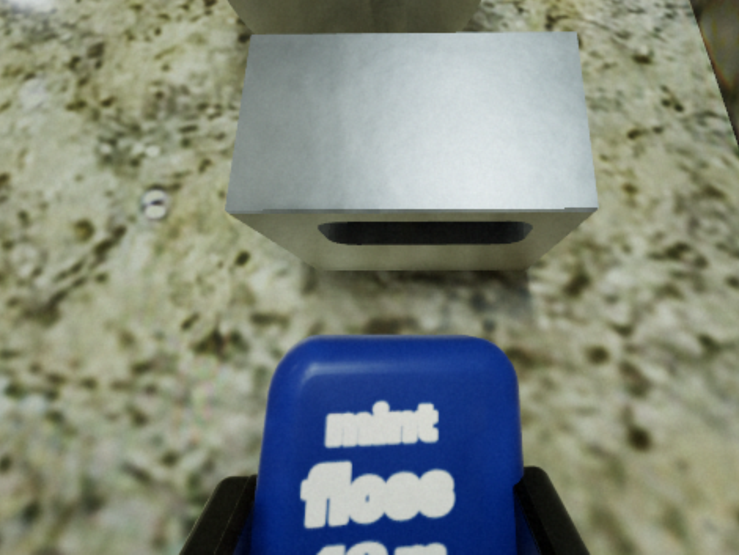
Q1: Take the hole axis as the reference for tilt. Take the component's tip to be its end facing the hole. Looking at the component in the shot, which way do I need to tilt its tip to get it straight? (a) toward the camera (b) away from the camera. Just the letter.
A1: b
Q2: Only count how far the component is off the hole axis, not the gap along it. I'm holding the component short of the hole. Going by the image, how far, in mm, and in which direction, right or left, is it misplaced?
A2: 5 mm, left
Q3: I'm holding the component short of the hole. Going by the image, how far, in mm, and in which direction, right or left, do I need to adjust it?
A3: 5 mm, right
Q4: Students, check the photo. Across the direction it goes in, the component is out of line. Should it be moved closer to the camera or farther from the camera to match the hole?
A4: Farther
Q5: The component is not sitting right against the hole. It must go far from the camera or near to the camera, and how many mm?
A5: Far from the camera, by 18 mm.
